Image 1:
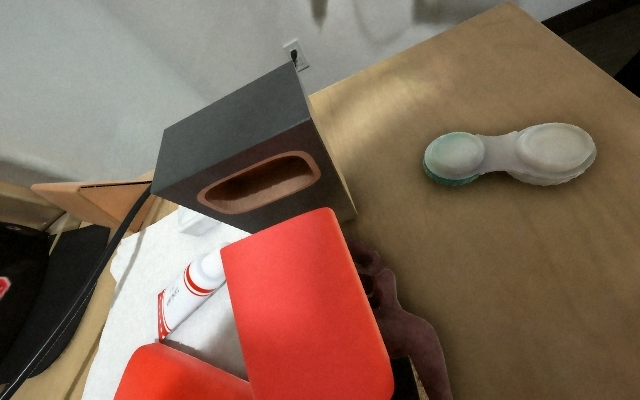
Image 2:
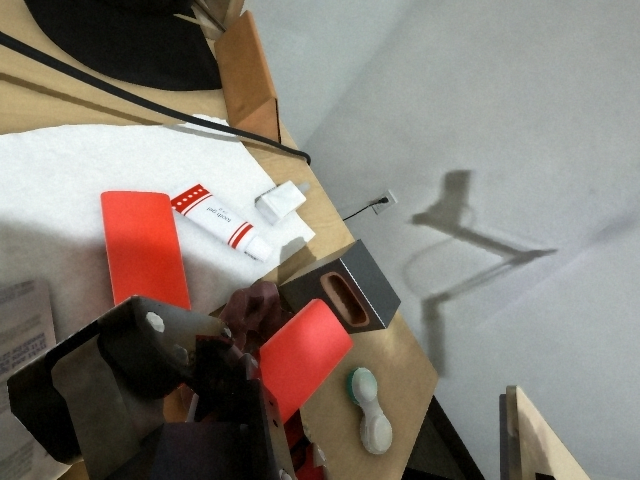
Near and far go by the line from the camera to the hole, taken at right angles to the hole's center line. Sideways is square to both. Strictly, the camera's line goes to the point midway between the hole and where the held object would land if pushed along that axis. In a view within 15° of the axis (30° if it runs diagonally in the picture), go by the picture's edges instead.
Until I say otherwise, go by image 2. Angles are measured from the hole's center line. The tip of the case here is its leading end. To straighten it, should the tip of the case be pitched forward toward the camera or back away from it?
The tip should be pitched back away from the camera.
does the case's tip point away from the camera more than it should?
no
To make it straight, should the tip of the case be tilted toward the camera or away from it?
The tip should be tilted 15° away from the camera.
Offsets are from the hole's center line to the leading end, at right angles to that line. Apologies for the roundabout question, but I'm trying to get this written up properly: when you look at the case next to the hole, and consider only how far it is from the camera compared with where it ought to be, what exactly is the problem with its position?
It's too far from the camera
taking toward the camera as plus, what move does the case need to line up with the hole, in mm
+2.8 mm
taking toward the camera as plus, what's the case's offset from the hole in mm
-2.8 mm
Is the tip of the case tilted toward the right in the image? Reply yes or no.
yes
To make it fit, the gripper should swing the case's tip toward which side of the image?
Left
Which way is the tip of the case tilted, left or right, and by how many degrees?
Right, 5 degrees
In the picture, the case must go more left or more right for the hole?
More left
